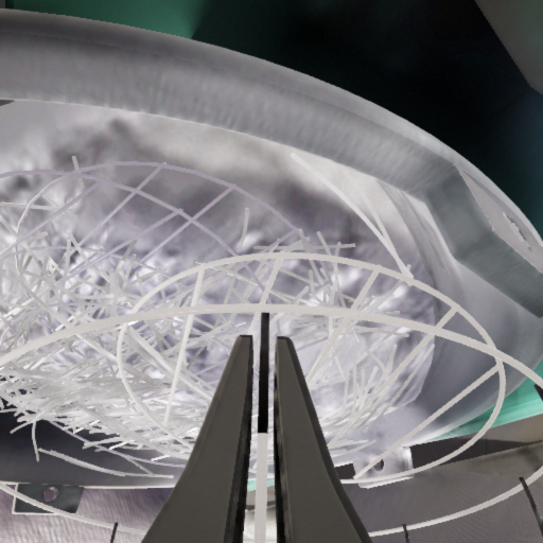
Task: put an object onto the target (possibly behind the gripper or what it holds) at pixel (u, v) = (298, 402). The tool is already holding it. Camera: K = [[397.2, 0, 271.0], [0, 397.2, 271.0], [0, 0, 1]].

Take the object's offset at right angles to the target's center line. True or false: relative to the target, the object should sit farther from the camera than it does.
False

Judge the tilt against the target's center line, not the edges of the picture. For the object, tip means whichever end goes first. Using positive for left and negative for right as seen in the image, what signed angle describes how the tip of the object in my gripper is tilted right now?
7°

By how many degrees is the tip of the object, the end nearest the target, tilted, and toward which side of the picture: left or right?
7° to the left

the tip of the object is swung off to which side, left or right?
left

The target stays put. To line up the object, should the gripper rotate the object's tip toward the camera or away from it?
Rotate the tip 4° away from the camera.

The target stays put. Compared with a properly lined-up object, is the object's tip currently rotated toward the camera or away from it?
The tip is rotated 4° toward the camera.

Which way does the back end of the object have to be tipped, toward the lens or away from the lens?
Toward the lens

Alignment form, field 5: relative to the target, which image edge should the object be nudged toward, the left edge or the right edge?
Right edge

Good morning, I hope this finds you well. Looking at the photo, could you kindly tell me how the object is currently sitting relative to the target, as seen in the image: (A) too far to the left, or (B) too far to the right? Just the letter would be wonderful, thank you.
A

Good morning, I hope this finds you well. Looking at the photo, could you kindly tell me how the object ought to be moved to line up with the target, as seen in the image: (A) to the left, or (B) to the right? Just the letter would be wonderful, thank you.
B
